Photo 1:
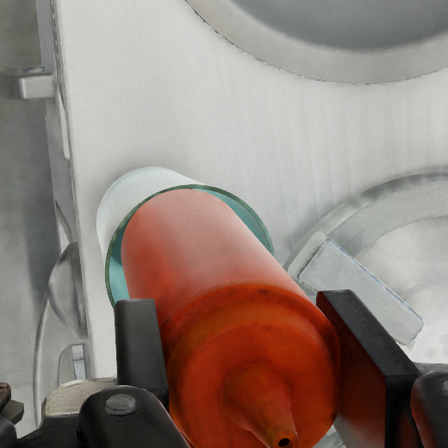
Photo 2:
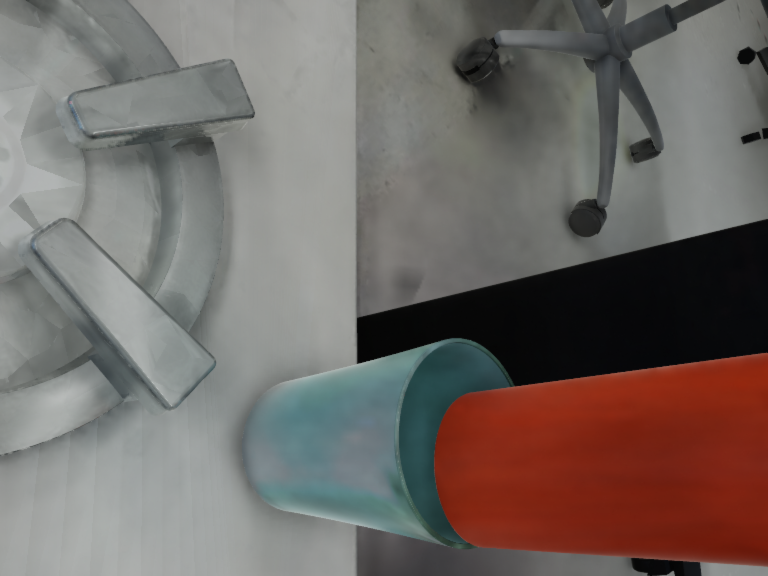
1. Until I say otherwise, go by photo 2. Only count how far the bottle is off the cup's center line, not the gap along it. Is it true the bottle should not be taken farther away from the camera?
Yes

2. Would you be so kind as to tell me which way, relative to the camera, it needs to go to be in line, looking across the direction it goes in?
Toward the camera

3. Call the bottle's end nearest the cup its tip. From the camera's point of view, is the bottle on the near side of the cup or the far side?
The far side.

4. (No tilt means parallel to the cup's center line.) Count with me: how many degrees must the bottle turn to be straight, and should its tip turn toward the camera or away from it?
4 degrees, away from the camera.

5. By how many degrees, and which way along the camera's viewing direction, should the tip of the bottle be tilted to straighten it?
4° away from the camera

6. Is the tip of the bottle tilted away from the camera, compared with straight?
No

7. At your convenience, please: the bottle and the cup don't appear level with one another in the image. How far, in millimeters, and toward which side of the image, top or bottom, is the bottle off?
Toward the bottom, 6.3 mm

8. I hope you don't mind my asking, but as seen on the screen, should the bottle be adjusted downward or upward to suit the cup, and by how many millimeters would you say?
Upward, 6.3 mm

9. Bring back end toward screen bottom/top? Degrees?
Toward screen bottom, 2°
